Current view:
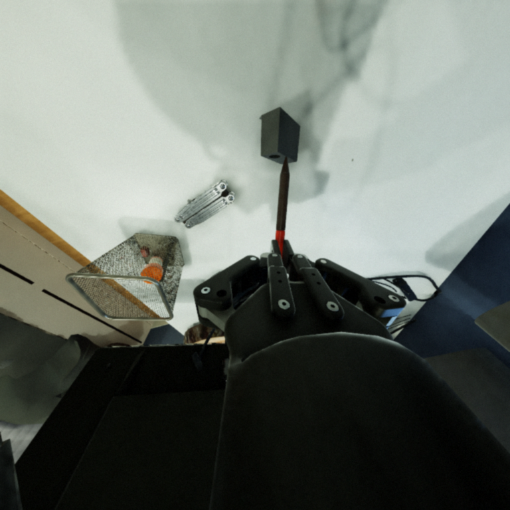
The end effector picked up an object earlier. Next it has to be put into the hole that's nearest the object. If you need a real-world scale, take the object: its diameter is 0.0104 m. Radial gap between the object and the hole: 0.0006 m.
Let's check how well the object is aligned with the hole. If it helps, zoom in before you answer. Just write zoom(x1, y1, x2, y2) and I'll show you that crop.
zoom(240, 120, 340, 220)
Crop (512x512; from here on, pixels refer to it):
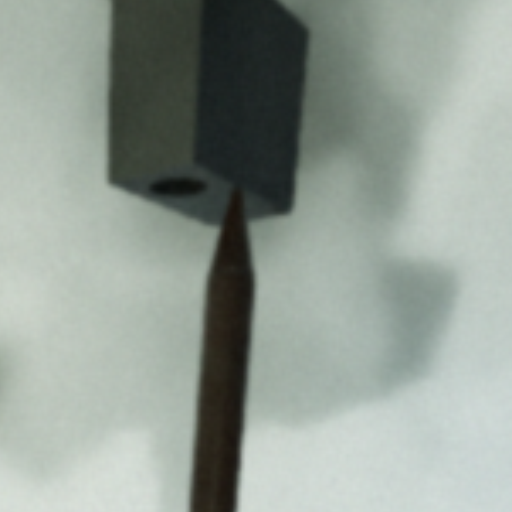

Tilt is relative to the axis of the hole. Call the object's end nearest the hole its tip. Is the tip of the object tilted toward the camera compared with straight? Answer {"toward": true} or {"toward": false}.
{"toward": false}

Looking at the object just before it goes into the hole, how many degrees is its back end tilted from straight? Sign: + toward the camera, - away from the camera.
+9°

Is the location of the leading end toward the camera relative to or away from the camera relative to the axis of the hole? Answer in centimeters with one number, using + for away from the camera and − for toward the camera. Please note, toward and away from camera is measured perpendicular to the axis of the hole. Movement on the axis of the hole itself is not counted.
0.0

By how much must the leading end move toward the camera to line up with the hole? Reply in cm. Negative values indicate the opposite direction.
0.0

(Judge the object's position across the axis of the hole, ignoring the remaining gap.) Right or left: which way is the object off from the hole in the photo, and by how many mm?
Right, 12 mm

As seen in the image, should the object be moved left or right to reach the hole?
Left
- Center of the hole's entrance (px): (178, 187)
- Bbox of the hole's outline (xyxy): [149, 178, 206, 196]
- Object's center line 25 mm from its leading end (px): (227, 323)
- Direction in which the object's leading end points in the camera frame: [0.05, -0.98, -0.18]
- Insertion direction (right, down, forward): [0.01, -0.95, -0.32]

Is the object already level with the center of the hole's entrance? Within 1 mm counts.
Yes
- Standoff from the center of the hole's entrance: 0.1 cm
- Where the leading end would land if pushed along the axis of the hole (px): (238, 185)
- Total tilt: 9°
